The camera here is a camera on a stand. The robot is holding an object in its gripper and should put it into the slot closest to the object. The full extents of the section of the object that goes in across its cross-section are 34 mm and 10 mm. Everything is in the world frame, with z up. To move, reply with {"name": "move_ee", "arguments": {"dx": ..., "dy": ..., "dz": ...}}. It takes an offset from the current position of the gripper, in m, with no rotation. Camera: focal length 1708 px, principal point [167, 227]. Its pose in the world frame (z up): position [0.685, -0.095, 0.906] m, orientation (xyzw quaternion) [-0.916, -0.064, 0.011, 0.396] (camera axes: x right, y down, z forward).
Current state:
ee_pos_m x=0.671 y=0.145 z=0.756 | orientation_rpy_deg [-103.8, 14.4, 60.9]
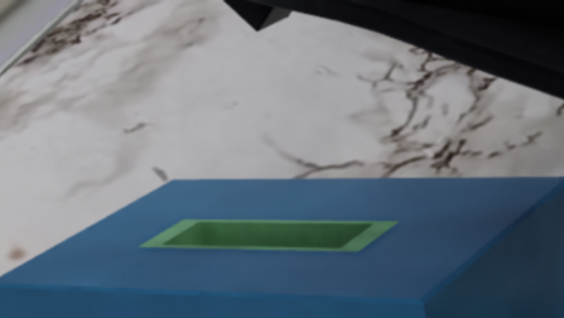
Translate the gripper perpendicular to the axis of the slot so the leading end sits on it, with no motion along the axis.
{"name": "move_ee", "arguments": {"dx": -0.007, "dy": 0.003, "dz": -0.004}}
